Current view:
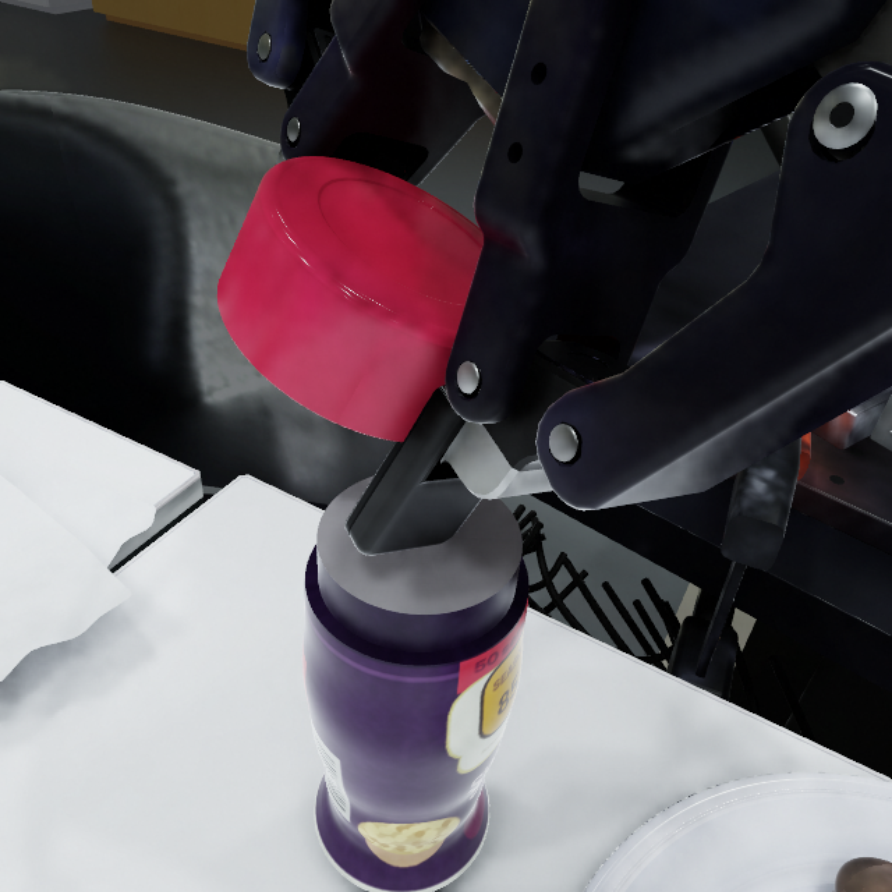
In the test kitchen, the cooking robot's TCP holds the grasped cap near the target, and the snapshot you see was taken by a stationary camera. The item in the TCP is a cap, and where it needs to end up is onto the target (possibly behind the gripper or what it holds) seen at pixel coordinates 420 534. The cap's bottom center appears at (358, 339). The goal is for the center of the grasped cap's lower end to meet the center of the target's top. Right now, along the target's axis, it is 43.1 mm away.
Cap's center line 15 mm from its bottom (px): (396, 270)
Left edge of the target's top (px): (316, 532)
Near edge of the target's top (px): (421, 615)
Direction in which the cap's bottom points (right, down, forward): [-0.47, 0.68, 0.56]
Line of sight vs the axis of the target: 46.1°
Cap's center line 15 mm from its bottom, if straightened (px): (359, 260)
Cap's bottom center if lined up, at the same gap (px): (432, 354)
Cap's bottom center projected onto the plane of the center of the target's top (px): (358, 520)

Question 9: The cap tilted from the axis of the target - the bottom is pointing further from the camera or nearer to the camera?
Further

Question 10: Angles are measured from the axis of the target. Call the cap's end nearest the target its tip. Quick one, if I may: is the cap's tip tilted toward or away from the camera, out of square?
Away

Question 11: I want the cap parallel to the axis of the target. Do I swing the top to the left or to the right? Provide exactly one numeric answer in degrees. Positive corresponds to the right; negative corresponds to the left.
-24.1

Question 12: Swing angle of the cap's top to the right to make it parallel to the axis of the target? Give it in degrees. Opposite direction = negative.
-24.1

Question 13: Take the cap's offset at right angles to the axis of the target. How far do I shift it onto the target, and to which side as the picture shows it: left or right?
13 mm to the right

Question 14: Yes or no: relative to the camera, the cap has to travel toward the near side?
Yes

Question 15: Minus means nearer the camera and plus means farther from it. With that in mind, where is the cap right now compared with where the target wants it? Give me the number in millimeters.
+4 mm
